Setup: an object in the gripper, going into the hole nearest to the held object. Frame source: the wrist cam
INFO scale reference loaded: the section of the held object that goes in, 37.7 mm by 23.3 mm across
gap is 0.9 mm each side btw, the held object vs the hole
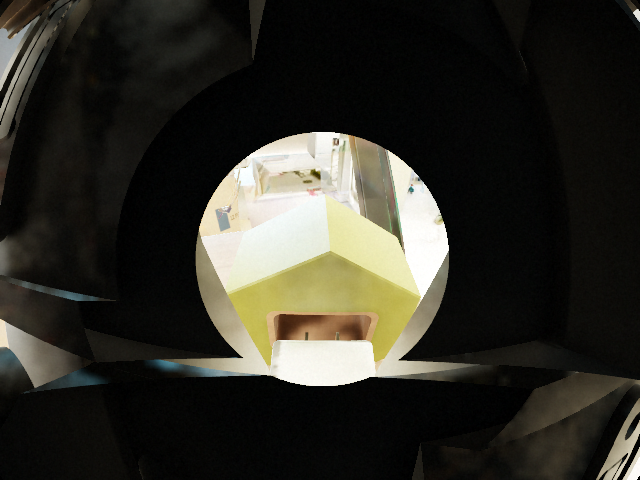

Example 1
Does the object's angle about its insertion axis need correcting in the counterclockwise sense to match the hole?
No.
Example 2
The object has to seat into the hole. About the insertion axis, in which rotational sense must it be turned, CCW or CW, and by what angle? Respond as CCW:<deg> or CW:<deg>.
CW:2
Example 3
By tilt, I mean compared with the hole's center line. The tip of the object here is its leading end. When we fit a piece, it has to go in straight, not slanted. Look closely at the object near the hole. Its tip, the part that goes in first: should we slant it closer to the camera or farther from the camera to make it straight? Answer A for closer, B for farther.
B
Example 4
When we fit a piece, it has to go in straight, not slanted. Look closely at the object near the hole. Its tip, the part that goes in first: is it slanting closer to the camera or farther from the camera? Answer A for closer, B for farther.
A
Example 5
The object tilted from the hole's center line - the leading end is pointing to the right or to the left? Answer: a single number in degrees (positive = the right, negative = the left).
+1
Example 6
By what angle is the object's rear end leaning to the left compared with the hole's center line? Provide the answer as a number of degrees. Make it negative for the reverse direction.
+1
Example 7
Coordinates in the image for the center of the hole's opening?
x=321, y=333
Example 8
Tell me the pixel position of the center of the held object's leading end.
x=322, y=335
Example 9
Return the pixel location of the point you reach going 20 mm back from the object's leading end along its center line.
x=322, y=378
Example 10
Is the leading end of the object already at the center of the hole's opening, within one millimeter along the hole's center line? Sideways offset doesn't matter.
yes
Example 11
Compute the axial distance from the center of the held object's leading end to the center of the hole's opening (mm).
0.9 mm
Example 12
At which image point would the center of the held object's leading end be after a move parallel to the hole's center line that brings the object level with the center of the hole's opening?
x=322, y=333
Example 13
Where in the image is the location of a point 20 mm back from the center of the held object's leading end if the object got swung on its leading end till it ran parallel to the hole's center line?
x=323, y=377
